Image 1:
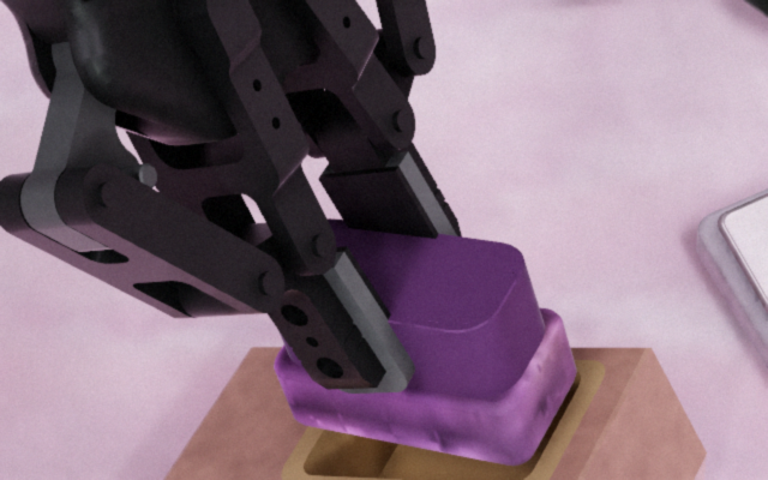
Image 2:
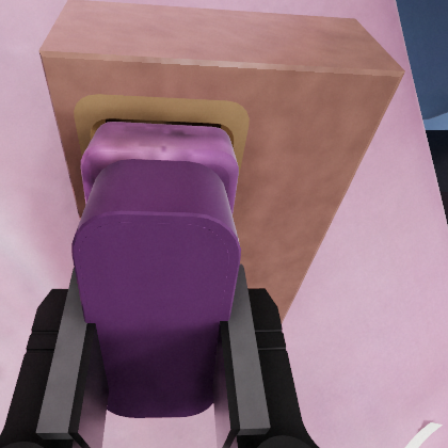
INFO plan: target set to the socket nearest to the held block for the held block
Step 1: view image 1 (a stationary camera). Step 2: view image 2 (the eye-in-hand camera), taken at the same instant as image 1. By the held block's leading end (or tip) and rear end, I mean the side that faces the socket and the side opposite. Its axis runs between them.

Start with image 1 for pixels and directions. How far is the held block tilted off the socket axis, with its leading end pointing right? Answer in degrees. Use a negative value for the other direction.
-8

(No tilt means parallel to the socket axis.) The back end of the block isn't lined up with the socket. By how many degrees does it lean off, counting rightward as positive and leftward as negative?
+8°

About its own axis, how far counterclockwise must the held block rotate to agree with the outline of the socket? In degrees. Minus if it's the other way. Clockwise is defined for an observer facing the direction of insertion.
0

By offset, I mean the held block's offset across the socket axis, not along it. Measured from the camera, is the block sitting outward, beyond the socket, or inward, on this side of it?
Inward

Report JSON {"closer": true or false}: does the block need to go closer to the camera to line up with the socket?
{"closer": false}

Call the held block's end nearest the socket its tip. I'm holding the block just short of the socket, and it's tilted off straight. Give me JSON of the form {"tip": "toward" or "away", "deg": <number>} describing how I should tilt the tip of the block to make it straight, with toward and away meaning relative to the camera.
{"tip": "toward", "deg": 9}

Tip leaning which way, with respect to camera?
Away from the camera.
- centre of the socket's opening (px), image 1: [439, 422]
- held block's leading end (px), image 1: [434, 397]
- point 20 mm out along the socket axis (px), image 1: [402, 362]
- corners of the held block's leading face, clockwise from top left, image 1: [350, 329], [583, 369], [527, 472], [289, 425]
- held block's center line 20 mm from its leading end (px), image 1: [412, 337]
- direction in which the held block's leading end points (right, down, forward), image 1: [0.26, 0.73, 0.64]
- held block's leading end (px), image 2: [163, 235]
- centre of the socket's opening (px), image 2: [163, 223]
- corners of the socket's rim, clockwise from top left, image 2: [86, 117], [236, 124], [209, 288], [115, 287]
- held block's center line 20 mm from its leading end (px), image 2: [162, 280]
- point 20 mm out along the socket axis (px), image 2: [162, 273]
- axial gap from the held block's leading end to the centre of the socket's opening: 8.8 mm
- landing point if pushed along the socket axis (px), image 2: [163, 215]
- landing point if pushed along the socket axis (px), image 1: [450, 423]

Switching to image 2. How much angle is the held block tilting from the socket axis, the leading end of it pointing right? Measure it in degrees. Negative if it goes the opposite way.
0
